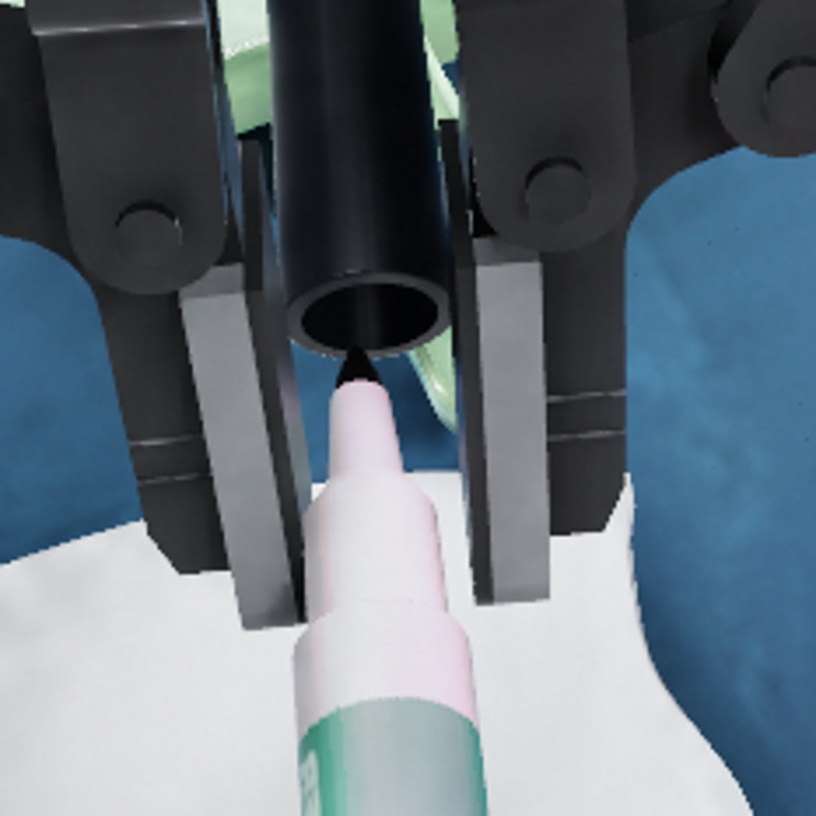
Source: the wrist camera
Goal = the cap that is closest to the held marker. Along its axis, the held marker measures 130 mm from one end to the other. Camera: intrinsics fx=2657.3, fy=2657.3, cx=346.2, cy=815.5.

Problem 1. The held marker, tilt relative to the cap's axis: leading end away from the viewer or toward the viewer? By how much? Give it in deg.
15° away
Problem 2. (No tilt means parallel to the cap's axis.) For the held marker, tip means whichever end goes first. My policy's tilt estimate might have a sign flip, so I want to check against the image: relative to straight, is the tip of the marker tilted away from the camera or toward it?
The tip is tilted away from the camera.
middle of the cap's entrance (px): (369, 318)
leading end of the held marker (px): (355, 351)
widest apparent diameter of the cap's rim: 138 px
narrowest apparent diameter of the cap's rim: 68 px
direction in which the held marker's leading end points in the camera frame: [-0.06, -0.83, 0.55]
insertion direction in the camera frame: [-0.07, -0.95, 0.32]
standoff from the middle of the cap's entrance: 3.0 mm
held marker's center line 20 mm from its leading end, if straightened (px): (372, 554)
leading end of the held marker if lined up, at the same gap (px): (372, 347)
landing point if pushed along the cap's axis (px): (353, 321)
